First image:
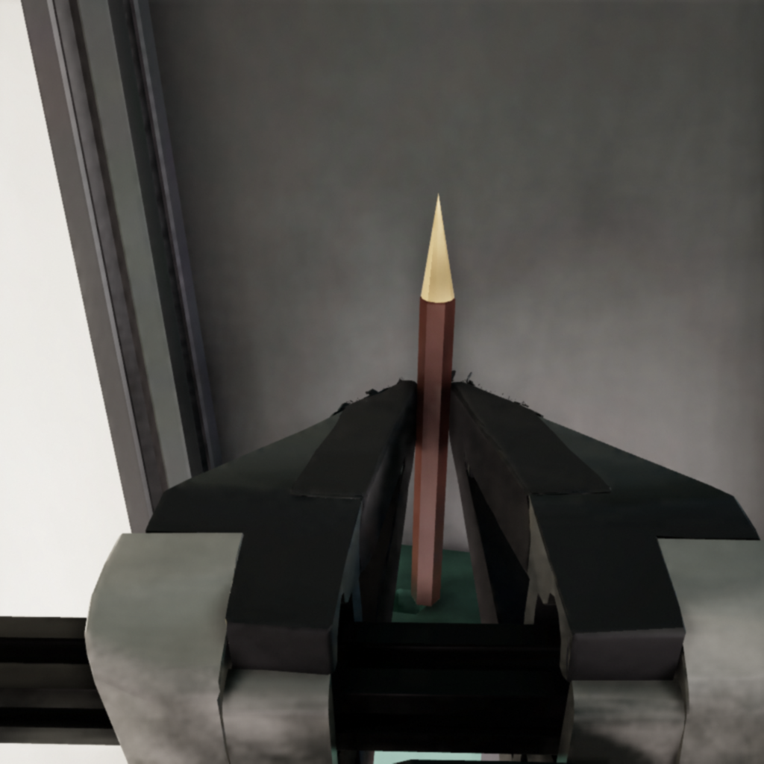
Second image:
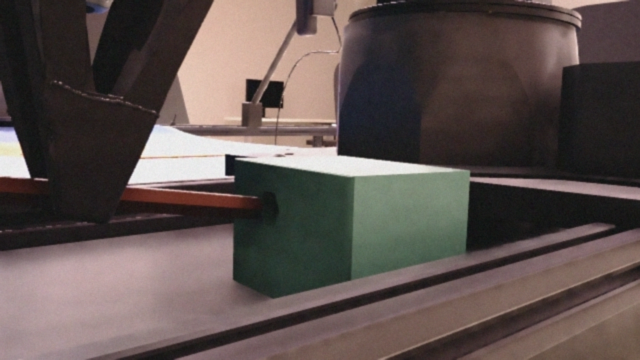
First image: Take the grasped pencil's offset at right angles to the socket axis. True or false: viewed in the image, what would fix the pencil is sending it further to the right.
False
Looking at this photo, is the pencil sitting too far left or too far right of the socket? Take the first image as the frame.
It's sitting too far right.
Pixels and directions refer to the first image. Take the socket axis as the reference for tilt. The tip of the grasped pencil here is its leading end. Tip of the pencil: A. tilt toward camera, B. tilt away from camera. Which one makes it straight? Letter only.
A
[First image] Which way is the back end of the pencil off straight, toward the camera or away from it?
Toward the camera, by 7.4°.
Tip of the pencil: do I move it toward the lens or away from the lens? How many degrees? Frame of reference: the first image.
Toward the lens, 7.4°
